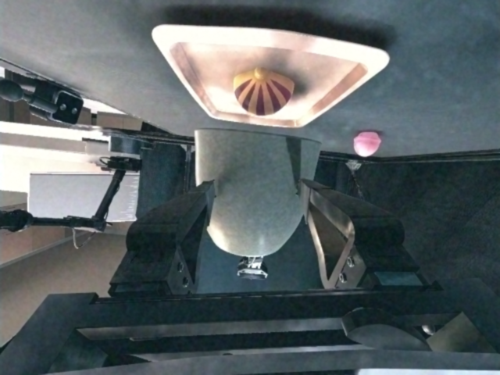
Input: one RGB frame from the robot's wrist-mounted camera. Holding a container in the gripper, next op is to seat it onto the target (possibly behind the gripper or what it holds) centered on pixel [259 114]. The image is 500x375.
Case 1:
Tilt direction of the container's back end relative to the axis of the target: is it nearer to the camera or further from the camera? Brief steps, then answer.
If it were straight, the container would be seen about 81° from end-on
It's seen about 86° from end-on
Its back end leans 86 - 81 = 5° further from the camera, so its leading end points nearer to the camera
So: Further
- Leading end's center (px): [257, 137]
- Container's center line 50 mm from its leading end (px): [252, 185]
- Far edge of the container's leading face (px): [257, 140]
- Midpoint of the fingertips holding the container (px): [255, 182]
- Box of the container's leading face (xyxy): [194, 127, 321, 143]
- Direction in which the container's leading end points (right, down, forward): [0.10, -0.98, -0.18]
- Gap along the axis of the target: 20.5 mm
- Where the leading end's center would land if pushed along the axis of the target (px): [260, 116]
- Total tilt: 4 degrees
